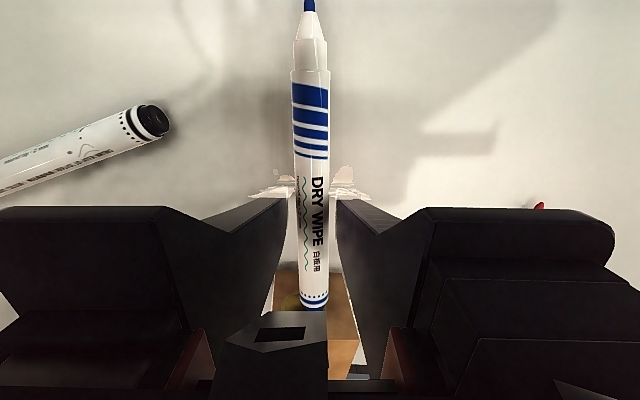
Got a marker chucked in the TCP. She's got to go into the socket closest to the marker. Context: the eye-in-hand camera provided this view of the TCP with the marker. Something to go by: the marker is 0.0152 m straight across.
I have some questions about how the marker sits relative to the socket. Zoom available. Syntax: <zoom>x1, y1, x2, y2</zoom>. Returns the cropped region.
<zoom>230, 180, 400, 350</zoom>
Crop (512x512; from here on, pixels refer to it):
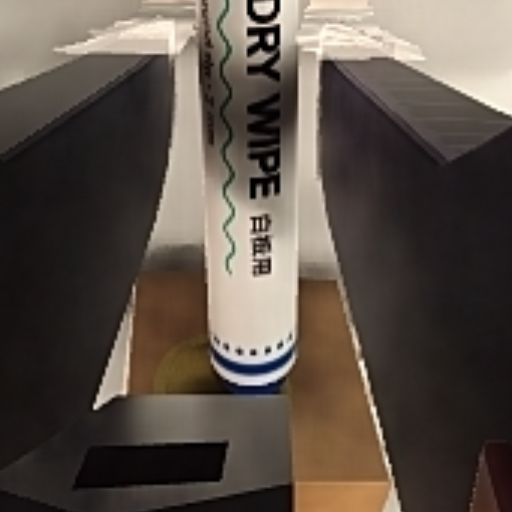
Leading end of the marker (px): (253, 372)
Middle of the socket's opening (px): (223, 388)
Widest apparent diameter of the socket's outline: 117 px
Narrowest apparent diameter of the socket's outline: 99 px
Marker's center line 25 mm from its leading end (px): (251, 258)
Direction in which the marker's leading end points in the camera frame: [0.00, 0.93, 0.37]
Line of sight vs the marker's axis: 45°
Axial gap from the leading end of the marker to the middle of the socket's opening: 4.5 mm
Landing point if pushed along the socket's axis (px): (249, 389)
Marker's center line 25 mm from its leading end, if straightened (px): (278, 267)
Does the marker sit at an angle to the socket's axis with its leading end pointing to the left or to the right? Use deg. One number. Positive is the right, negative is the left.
+11
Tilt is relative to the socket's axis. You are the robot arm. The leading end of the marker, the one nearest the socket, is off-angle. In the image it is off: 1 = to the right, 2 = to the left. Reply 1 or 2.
1
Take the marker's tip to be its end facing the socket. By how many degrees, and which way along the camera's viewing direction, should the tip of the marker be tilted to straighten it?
3° away from the camera
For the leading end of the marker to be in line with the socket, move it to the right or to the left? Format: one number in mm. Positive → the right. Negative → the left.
-4.7
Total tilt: 11°
